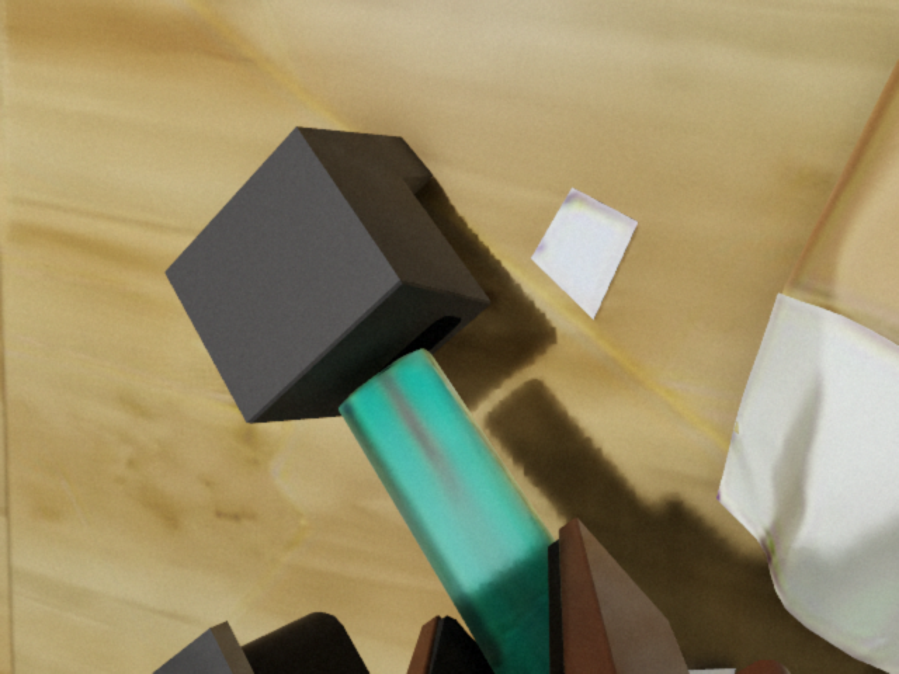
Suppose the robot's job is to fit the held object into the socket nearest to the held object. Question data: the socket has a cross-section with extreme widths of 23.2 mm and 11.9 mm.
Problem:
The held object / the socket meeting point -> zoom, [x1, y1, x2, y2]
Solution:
[110, 150, 570, 610]
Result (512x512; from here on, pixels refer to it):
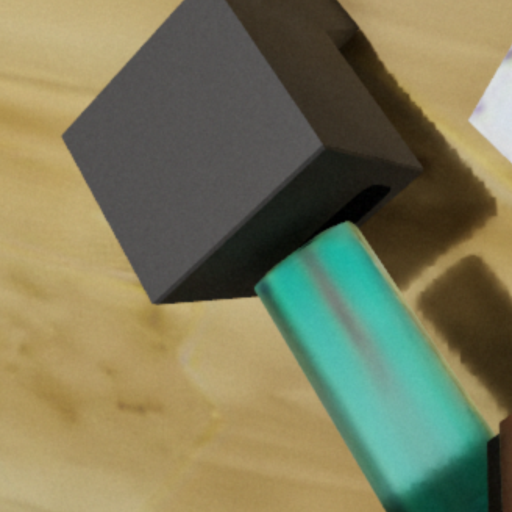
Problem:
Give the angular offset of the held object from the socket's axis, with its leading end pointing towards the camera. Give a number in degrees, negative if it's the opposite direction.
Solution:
-1
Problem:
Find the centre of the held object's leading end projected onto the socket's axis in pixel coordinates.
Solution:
(351, 233)
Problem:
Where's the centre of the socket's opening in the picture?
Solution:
(342, 221)
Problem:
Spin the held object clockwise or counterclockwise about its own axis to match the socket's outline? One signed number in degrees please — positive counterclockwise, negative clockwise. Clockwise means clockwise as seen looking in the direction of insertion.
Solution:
17
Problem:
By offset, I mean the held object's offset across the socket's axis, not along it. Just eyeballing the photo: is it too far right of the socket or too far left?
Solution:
It's too far left.
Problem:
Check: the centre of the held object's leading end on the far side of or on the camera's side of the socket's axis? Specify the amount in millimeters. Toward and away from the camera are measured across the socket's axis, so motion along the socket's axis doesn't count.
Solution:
camera's side, 7.1 mm
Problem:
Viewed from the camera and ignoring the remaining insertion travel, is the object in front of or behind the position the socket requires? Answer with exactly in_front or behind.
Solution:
in_front
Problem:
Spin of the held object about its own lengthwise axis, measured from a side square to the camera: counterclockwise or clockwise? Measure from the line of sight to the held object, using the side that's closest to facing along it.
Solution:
counterclockwise
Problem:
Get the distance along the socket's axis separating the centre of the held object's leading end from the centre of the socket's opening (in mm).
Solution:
3.2 mm
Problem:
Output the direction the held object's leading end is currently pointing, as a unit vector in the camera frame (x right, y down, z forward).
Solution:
[-0.53, -0.78, 0.34]
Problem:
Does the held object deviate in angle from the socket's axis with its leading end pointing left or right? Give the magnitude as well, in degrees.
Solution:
0 degrees
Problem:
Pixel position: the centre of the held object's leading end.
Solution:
(302, 251)
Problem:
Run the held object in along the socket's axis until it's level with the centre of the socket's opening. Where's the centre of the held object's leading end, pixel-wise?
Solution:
(294, 238)
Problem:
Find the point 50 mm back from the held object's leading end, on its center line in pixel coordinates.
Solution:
(448, 483)
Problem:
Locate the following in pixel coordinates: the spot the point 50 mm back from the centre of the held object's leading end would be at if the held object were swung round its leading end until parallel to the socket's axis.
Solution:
(448, 483)
